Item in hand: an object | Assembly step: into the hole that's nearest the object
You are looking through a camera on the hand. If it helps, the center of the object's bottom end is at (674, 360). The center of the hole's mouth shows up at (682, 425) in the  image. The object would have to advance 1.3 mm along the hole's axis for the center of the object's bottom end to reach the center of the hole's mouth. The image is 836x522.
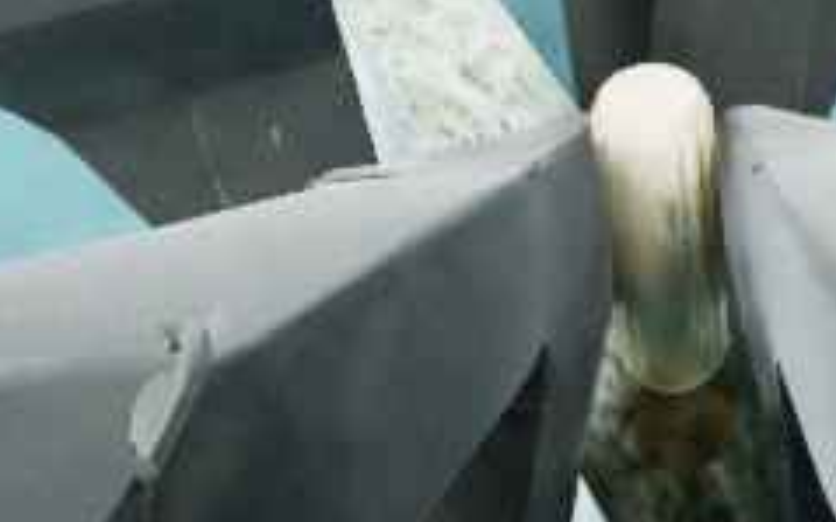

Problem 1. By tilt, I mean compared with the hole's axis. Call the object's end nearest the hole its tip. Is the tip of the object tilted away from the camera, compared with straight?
Yes
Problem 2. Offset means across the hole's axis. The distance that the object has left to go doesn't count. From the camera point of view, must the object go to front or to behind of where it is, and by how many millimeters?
To front, 5.1 mm
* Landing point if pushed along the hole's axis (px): (675, 375)
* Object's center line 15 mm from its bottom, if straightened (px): (657, 187)
